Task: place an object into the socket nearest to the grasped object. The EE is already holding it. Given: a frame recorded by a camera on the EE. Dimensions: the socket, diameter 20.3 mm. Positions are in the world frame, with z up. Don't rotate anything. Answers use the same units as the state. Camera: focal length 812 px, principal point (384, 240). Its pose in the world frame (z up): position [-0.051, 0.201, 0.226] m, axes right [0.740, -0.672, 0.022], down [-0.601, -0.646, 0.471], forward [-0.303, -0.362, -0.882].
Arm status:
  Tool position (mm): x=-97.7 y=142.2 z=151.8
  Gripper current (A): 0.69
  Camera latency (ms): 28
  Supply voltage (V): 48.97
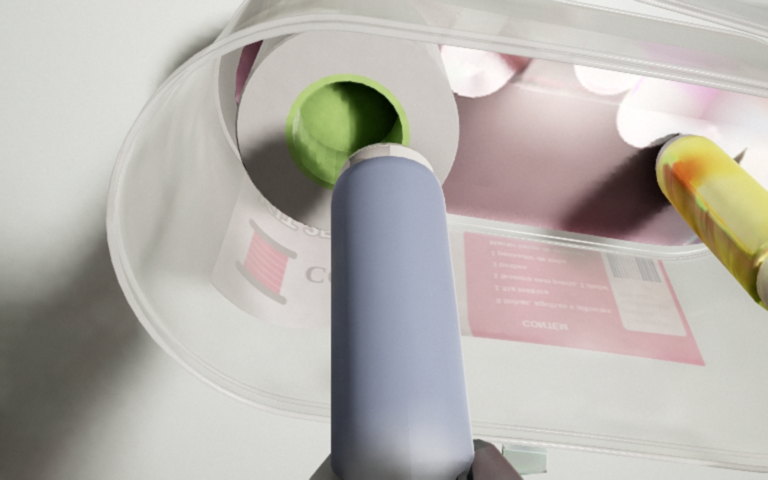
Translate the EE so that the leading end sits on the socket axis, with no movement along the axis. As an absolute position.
x=-104.3 y=144.4 z=151.8
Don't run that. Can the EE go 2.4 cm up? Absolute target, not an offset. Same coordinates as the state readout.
x=-97.7 y=142.2 z=175.8
